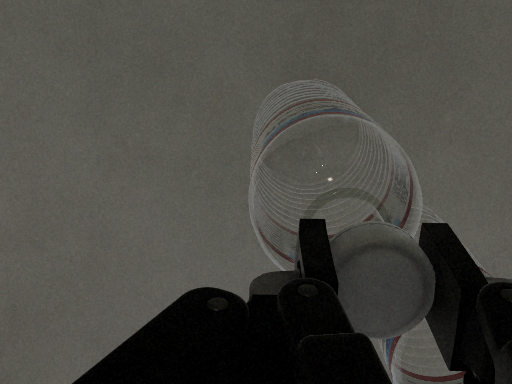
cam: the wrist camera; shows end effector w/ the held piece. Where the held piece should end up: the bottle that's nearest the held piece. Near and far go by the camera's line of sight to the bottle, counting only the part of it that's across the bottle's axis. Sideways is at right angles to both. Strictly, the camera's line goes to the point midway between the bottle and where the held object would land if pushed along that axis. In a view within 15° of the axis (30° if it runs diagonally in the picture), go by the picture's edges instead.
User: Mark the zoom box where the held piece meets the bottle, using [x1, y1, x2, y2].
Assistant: [240, 170, 450, 380]
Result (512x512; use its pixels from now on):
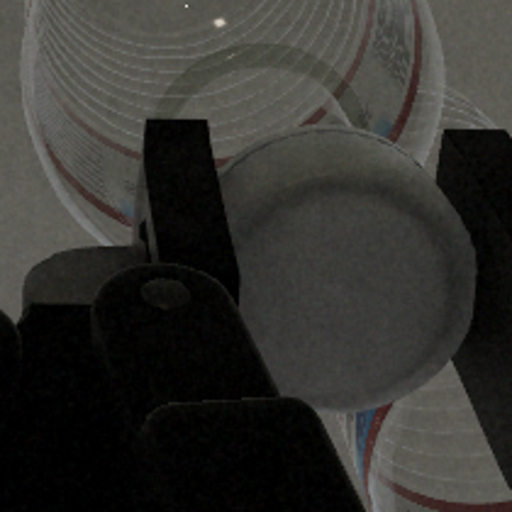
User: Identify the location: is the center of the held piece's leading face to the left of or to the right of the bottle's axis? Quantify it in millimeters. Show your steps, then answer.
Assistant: Leading end at x=318, y=245, bottle at x=259, y=155
Gap along the axis ≈ 30.8 mm
Pushed straight on, it lands at x=277, y=149
Its miss has a component of 18.8 px right
Scale that way ≈ 7.72 px/mm
Offset = 18.8 / 7.72 = 2.4 mm
=> right, 2.4 mm
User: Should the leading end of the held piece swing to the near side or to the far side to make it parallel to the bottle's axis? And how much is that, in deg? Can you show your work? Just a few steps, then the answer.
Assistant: If it were straight, the held piece would be seen about 26° from end-on
It's seen about 21° from end-on
Its back end leans 26 - 21 = 5° to the near side, so its leading end points to the far side
=> near side, 5°
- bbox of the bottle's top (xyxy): [147, 47, 373, 259]
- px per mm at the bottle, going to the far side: 7.2
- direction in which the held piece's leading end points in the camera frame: [0.01, -0.20, 0.98]
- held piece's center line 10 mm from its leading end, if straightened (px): x=335, y=285
